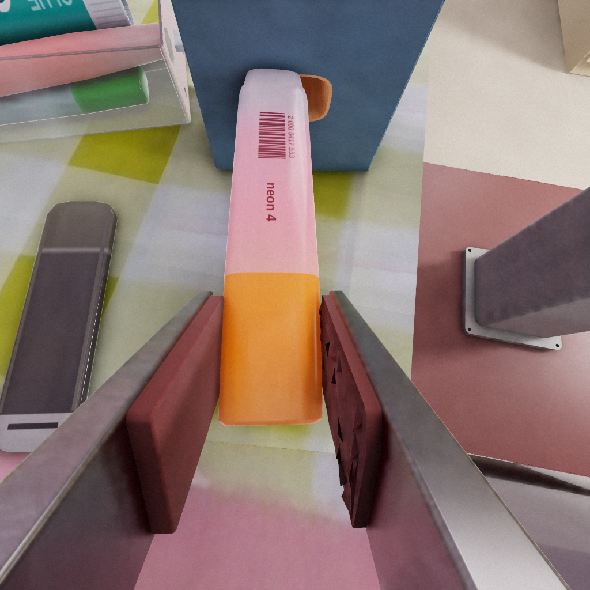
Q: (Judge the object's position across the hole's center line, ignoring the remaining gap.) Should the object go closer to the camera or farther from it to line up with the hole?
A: Farther
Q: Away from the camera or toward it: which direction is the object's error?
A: Toward the camera.
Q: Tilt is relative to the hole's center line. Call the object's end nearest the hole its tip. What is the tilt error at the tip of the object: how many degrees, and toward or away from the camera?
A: 5° away from the camera
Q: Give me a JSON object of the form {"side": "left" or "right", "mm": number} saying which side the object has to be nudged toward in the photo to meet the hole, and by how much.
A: {"side": "right", "mm": 6.9}
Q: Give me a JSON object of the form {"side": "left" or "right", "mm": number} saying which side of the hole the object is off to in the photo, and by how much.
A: {"side": "left", "mm": 6.9}
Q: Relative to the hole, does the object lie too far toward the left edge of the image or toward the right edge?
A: It lies too far toward the left edge.
